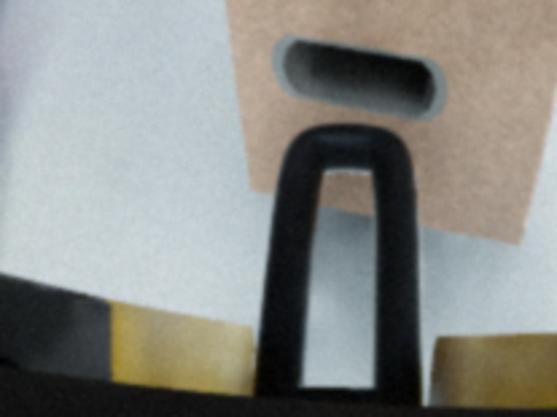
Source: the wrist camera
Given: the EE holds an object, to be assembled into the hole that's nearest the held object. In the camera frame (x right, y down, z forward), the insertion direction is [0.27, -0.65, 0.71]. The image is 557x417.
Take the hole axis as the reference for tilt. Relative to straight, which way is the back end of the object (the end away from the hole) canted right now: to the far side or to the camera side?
Far side

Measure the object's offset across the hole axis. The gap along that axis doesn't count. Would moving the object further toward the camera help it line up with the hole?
Yes

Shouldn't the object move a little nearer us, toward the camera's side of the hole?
Yes

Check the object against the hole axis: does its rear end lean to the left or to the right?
Right

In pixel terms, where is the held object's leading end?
(349, 129)

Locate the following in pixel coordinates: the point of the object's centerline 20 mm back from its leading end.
(343, 253)

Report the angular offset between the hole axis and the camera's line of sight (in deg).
44°

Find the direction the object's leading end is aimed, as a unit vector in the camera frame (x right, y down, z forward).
[0.04, -0.79, 0.61]

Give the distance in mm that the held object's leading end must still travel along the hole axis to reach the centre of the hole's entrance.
4 mm

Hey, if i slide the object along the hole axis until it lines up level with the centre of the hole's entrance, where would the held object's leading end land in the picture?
(356, 110)
